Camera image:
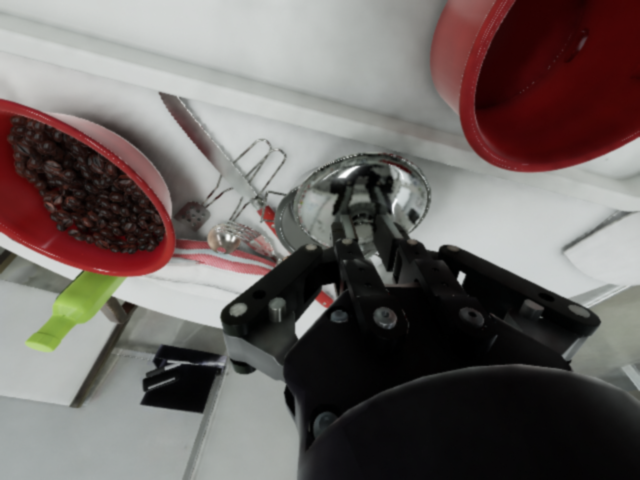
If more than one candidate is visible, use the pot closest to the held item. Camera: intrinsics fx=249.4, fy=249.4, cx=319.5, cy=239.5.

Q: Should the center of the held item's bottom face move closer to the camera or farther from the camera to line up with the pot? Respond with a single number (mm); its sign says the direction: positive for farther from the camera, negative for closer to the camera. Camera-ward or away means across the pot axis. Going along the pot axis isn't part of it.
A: 33.3
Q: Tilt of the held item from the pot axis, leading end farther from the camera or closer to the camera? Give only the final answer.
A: Closer
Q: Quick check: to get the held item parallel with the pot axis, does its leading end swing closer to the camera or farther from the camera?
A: Farther
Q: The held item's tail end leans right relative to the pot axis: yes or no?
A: Yes
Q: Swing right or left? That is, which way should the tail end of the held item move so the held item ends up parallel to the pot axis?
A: Left
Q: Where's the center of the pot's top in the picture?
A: (331, 230)
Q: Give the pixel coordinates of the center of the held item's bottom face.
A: (360, 210)
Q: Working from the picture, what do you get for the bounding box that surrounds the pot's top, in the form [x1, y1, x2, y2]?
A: [273, 178, 390, 268]
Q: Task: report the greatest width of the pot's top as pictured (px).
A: 117
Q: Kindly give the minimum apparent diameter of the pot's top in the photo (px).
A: 89
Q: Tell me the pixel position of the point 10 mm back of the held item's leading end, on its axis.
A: (361, 220)
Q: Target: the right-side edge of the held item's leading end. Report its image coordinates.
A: (429, 206)
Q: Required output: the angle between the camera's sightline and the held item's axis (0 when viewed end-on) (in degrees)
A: 45.9
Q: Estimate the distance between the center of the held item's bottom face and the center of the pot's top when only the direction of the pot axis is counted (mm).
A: 17.5
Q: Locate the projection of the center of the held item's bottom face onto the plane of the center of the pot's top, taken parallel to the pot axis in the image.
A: (359, 196)
